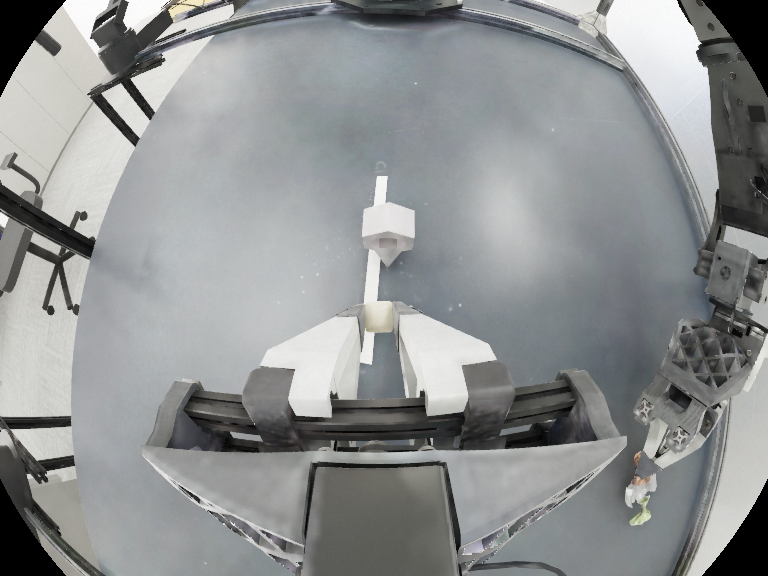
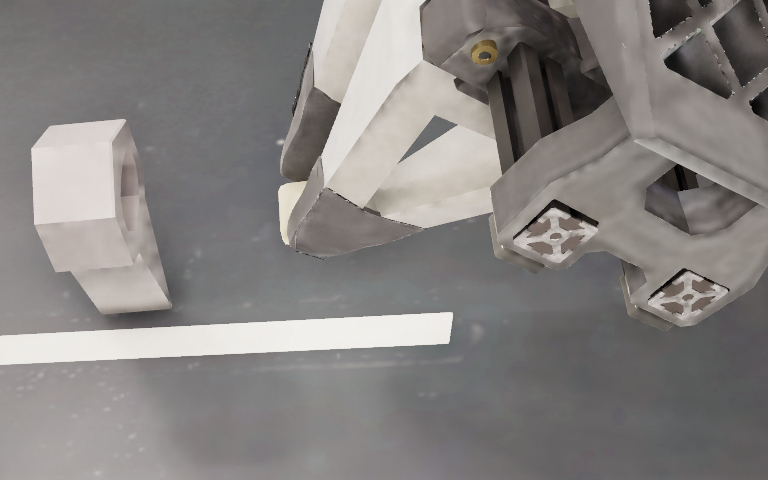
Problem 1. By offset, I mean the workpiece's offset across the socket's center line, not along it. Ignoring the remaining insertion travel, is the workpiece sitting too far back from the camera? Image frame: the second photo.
Yes.

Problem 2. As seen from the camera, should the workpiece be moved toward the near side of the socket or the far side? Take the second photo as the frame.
near

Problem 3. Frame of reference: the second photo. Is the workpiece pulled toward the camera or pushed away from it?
pushed

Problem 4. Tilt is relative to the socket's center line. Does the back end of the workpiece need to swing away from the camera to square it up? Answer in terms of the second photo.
No

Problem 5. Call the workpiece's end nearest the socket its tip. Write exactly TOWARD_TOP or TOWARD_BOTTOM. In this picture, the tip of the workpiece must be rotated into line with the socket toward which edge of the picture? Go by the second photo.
TOWARD_TOP

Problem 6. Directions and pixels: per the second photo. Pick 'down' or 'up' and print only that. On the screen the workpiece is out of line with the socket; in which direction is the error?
down

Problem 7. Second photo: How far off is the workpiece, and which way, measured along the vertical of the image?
8 mm toward the bottom
